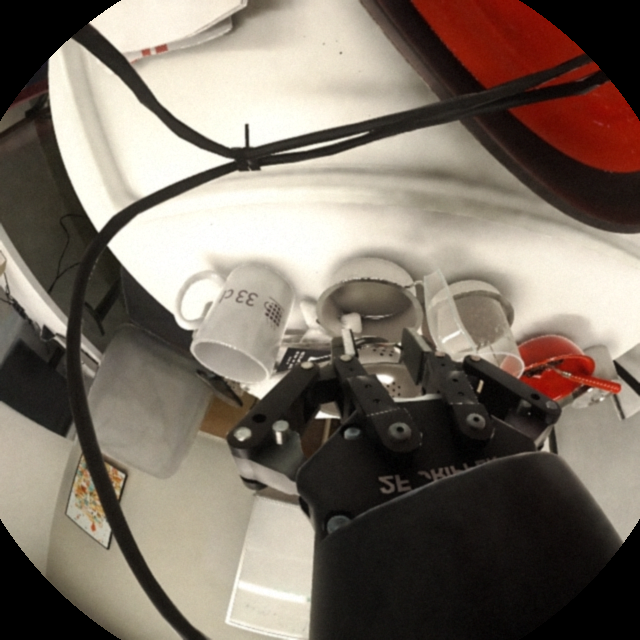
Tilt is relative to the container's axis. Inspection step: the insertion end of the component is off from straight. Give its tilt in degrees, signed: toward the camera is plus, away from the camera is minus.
-3.4°
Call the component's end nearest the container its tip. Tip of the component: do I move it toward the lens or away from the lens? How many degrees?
Toward the lens, 3.4°
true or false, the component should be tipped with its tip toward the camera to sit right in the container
true
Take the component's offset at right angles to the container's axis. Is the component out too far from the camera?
Yes
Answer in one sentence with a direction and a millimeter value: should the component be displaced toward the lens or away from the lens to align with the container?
It should be displaced 12.9 mm toward the lens.
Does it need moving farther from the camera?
No.
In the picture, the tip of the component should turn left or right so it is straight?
right
